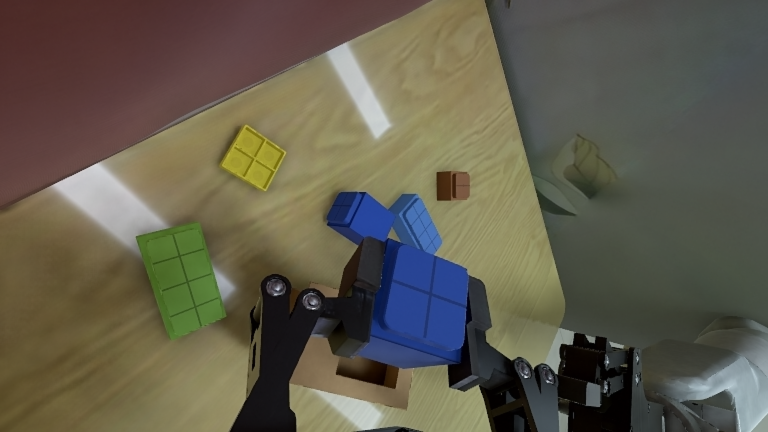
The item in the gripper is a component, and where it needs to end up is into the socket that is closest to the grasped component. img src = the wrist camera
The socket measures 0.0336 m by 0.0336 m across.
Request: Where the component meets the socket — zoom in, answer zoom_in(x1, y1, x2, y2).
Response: zoom_in(250, 212, 470, 432)
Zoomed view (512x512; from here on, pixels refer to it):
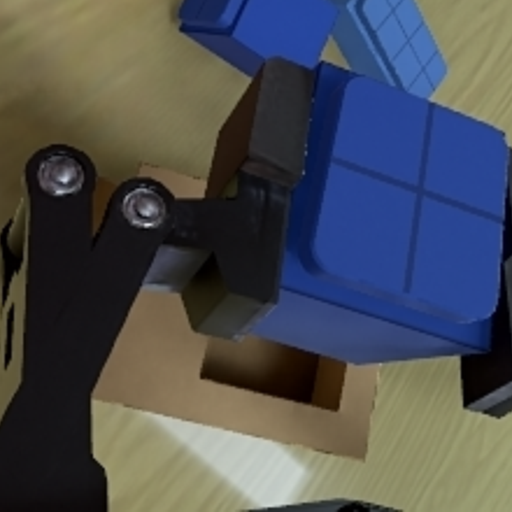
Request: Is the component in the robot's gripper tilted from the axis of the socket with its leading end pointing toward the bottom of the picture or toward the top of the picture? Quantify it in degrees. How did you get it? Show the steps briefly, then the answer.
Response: Leading end at [296, 247]
30 mm back along its center line: [373, 212]
If it were straight, that would be at [345, 223]
The difference has a component of 13.0 px toward the top of the picture
At about 7.19 px/mm, that's 13.0 / 7.19 = 1.8 mm
Its tail end leans asin(1.8 / 30) = 3° that way, so its leading end points toward the bottom of the picture
Final answer: down, 3°
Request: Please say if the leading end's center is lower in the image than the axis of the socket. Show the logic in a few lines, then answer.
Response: Leading end at [296, 247], socket at [286, 318]
Gap along the axis ≈ 54.2 mm
Pushed straight in, it lands at [244, 272]
Its miss has a component of 45.5 px toward the top of the picture
Scale that way ≈ 4.47 px/mm
Offset = 45.5 / 4.47 = 10.2 mm
Final answer: no
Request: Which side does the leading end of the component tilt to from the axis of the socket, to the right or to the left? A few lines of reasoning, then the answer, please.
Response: Leading end at [296, 247]
30 mm back along its center line: [373, 212]
If it were straight, that would be at [345, 223]
The difference has a component of 29.3 px to the right
At about 6.69 px/mm, that's 29.3 / 6.69 = 4.4 mm
Its tail end leans asin(4.4 / 30) = 8° that way, so its leading end points to the left
Final answer: left
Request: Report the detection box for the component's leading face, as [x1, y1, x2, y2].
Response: [186, 135, 388, 366]
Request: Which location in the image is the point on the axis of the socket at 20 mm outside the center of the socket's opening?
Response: [306, 315]
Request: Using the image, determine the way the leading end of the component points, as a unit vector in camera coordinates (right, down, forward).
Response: [-0.39, 0.43, 0.82]
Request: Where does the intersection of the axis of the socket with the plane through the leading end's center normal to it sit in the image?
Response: [354, 309]
